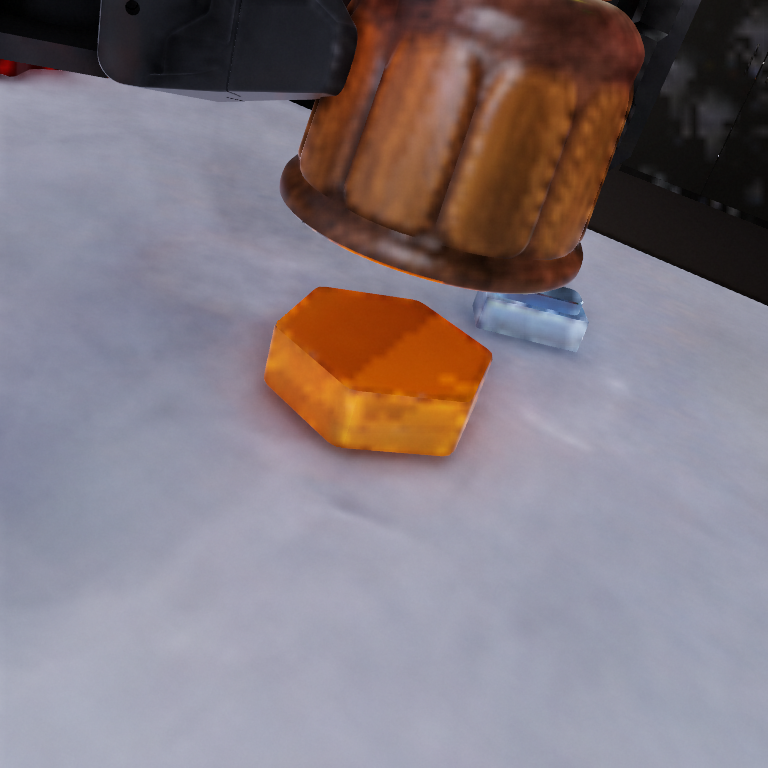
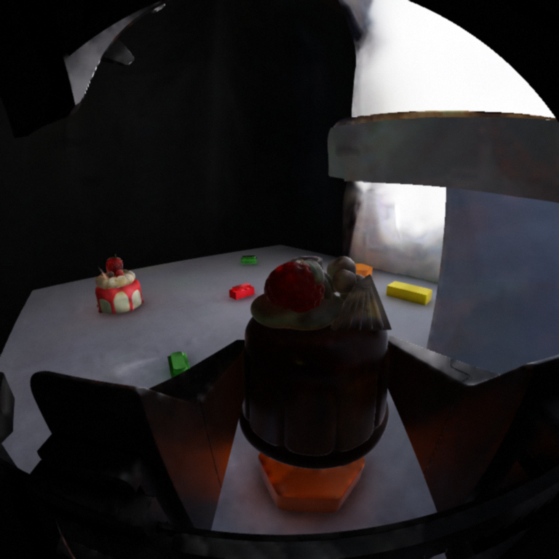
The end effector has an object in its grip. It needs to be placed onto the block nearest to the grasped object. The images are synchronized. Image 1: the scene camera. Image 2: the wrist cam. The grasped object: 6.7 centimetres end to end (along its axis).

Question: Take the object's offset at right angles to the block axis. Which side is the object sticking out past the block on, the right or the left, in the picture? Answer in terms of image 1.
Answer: right
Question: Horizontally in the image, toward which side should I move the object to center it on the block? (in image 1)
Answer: The left.
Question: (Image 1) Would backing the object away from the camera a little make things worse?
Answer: No
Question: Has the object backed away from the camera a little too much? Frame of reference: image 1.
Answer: No
